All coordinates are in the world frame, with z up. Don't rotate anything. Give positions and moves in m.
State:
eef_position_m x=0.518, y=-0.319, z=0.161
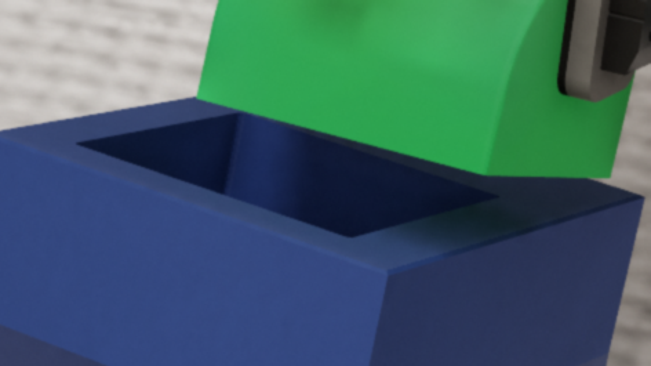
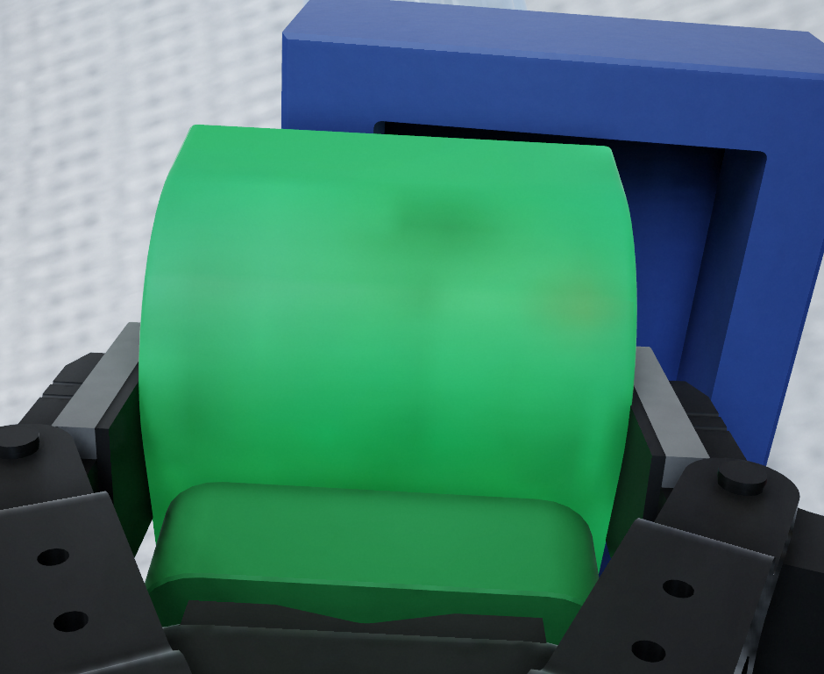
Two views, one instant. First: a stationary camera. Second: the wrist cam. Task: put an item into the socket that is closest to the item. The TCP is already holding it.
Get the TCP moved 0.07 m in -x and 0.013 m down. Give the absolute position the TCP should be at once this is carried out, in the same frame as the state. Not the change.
x=0.448, y=-0.319, z=0.148
